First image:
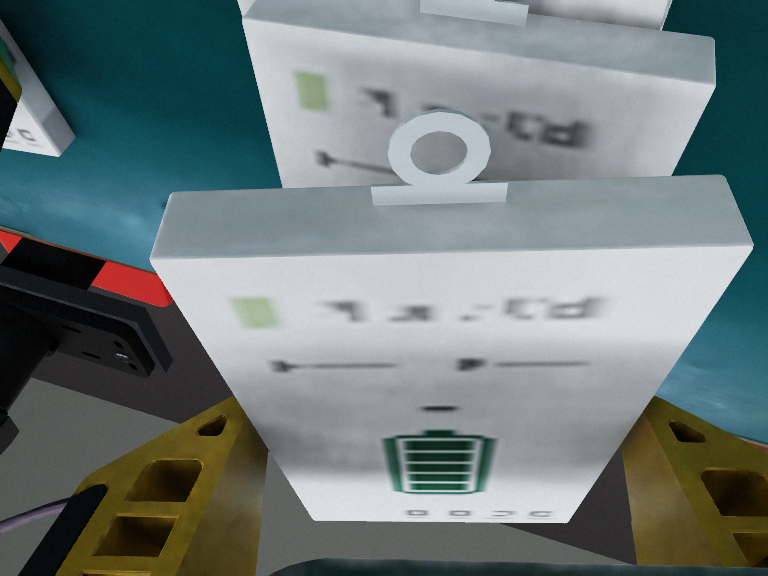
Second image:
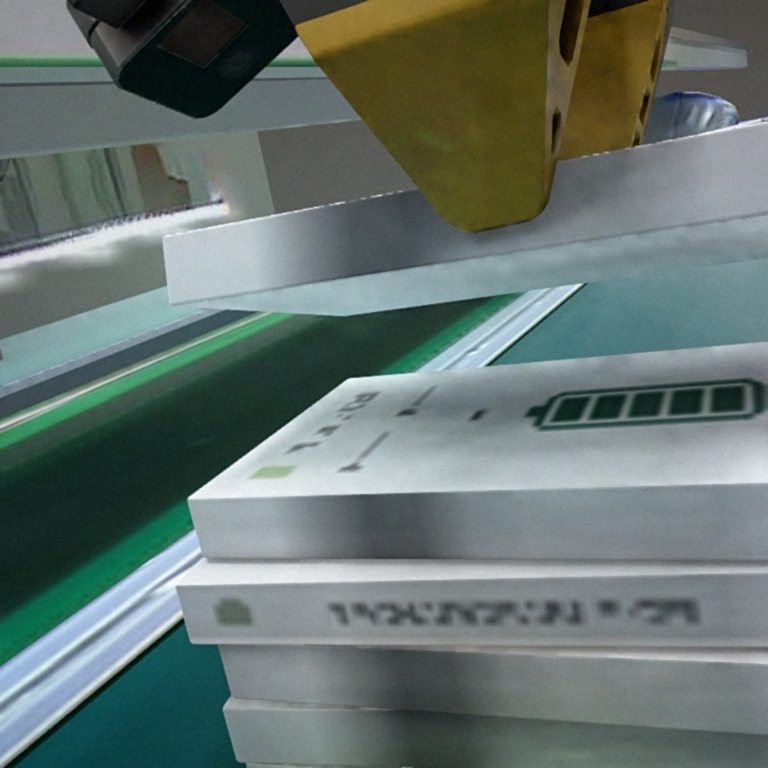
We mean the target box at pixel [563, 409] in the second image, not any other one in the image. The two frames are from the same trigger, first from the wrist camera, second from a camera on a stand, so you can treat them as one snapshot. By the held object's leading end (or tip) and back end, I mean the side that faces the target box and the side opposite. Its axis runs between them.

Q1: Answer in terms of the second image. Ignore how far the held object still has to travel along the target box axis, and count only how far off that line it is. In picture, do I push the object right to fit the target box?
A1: No
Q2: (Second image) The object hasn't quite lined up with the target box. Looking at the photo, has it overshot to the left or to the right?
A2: It has overshot to the right.
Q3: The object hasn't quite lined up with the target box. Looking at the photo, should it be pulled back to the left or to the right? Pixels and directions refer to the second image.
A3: It should be pulled back to the left.
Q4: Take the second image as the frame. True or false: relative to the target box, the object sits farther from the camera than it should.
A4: True
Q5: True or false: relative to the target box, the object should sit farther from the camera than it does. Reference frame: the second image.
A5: False
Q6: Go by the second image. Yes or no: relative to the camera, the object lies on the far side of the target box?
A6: Yes
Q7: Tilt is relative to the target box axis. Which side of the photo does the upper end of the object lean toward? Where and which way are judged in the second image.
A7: The right.
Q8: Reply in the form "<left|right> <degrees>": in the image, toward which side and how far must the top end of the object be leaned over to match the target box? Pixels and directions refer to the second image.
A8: left 2.1
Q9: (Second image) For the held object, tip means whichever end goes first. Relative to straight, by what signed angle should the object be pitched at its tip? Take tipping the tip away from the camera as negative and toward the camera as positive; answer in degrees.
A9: -14.5°
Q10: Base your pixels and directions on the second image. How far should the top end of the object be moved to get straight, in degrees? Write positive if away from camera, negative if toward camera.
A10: -14.5°
